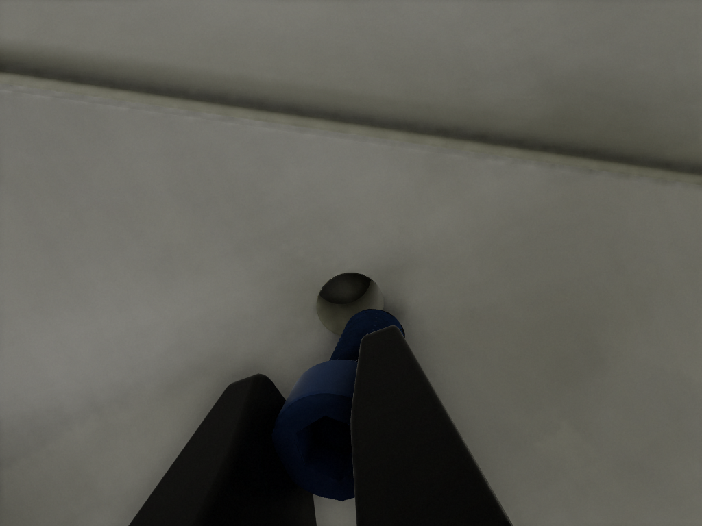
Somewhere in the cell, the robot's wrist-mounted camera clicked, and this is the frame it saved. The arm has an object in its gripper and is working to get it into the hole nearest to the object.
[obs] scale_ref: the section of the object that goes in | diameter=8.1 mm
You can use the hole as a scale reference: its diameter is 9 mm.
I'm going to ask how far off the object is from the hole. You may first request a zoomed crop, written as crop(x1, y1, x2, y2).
crop(270, 210, 550, 490)
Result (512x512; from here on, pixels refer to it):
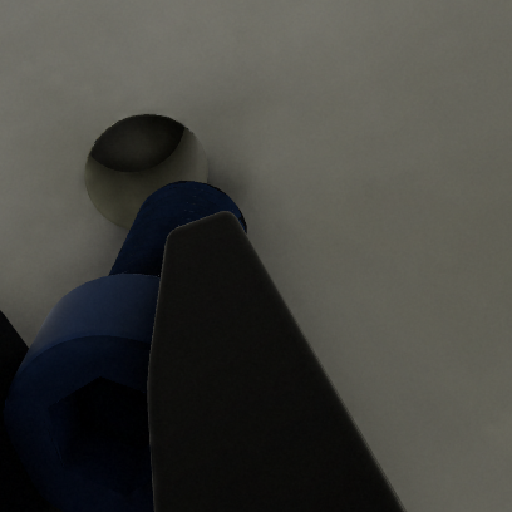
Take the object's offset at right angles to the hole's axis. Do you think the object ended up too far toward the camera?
No
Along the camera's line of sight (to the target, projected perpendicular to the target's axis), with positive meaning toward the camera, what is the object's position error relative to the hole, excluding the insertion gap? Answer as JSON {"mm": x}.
{"mm": -4.0}
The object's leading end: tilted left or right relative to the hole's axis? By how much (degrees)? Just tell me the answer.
right, 16°
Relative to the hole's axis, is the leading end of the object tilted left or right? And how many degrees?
right, 16°
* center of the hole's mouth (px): (146, 173)
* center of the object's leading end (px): (191, 229)
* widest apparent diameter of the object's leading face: 112 px
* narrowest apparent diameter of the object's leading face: 100 px
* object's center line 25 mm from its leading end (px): (123, 407)
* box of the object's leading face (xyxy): [137, 177, 247, 279]
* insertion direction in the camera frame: [-0.09, -0.27, 0.96]
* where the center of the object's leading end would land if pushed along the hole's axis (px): (186, 213)
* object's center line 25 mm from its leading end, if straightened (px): (245, 386)
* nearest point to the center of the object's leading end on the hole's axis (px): (151, 188)
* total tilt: 16°
